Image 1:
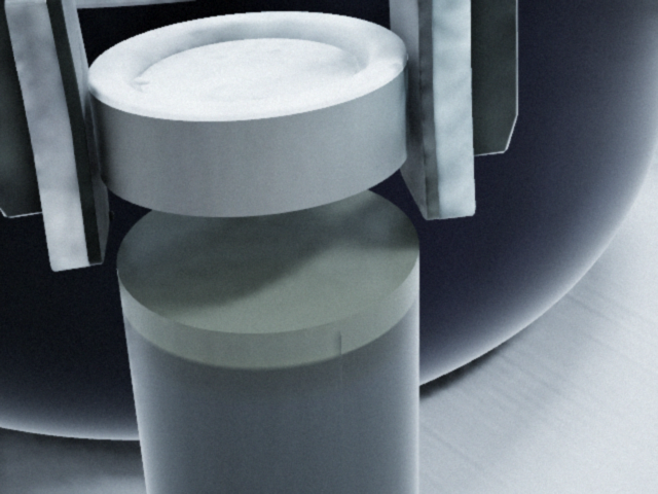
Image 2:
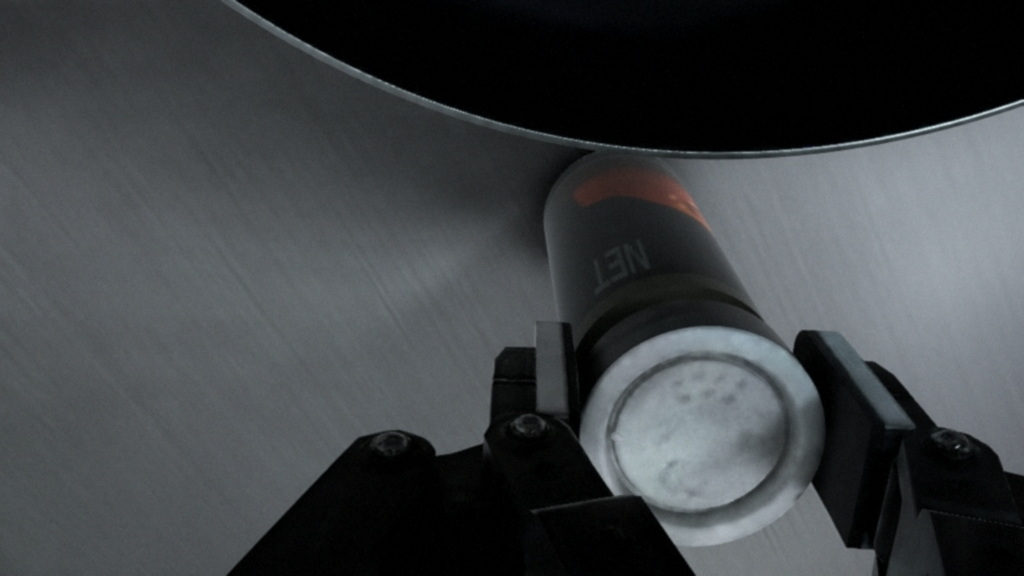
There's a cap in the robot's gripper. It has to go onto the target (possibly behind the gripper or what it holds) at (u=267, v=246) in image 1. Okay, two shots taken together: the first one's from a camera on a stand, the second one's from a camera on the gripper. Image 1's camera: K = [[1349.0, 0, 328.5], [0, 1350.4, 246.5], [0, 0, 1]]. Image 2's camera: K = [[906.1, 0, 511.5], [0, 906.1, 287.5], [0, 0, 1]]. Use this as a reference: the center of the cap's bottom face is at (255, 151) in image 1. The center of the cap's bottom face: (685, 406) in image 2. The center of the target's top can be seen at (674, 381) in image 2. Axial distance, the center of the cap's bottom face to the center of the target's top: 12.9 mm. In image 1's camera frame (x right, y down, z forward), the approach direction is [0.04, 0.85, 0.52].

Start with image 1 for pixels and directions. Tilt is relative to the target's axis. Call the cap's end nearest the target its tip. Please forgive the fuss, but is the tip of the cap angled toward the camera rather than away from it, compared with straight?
Yes
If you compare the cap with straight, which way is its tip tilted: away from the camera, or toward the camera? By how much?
Toward the camera, 5 degrees
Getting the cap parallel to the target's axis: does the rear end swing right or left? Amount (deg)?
Right, 1°
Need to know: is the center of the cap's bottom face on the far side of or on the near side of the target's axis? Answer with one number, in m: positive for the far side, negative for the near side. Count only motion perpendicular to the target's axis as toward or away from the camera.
0.0027
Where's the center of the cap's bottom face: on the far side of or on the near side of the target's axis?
Far side
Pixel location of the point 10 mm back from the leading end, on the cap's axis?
(248, 79)
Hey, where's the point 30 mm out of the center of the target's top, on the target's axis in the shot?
(251, 37)
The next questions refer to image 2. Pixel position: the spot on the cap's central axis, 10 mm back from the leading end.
(697, 434)
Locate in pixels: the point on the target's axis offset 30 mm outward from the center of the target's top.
(706, 479)
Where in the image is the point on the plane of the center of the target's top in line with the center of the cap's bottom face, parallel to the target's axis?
(673, 368)
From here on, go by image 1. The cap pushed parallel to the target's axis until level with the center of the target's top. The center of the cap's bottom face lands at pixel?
(261, 236)
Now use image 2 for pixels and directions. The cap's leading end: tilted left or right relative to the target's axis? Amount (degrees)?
Left, 2°
